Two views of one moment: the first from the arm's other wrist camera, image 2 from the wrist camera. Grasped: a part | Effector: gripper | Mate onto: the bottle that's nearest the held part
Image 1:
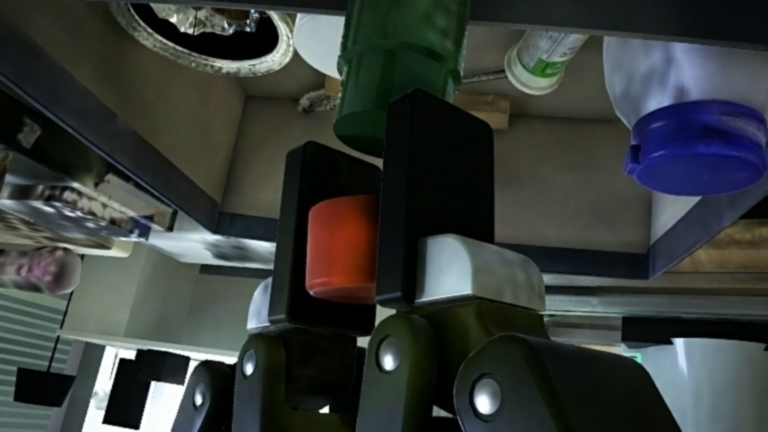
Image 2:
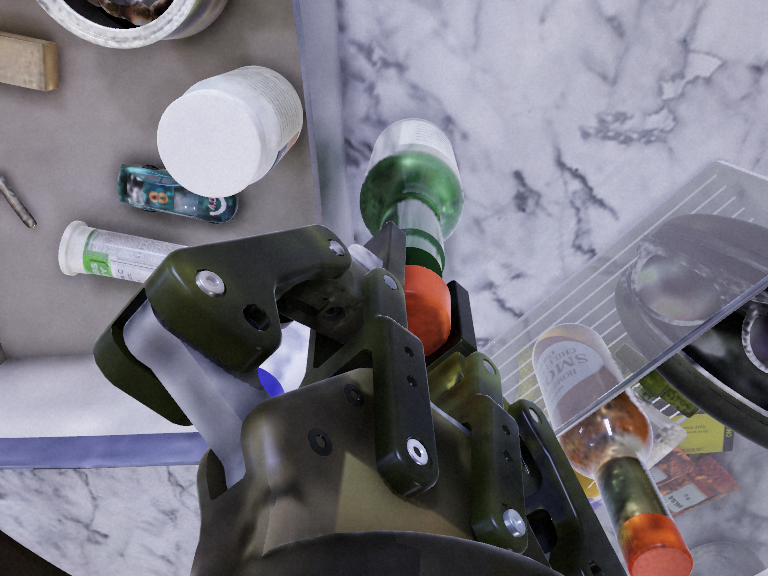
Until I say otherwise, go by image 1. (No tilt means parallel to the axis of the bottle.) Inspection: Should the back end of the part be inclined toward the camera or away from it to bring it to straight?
The back end should be inclined 1.7° toward the camera.
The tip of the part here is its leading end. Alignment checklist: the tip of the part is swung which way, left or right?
left
